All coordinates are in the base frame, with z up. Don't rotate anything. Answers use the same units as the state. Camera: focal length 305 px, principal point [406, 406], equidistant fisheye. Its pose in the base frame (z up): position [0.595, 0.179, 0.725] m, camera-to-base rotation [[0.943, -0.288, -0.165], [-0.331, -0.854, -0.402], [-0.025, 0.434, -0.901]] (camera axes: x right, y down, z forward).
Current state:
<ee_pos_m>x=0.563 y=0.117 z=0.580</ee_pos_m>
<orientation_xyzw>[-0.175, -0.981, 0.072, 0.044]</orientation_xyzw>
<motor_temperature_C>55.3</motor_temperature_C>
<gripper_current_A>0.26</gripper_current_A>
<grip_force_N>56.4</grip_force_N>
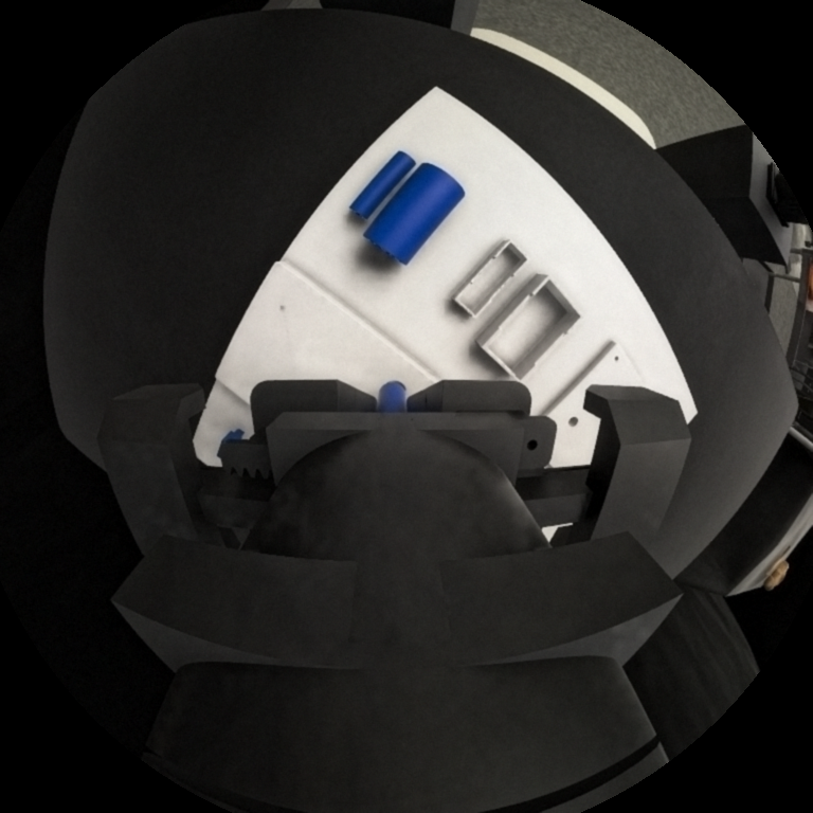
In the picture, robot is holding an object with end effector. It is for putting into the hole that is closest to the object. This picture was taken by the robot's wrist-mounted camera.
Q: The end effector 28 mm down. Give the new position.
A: x=0.563 y=0.117 z=0.552
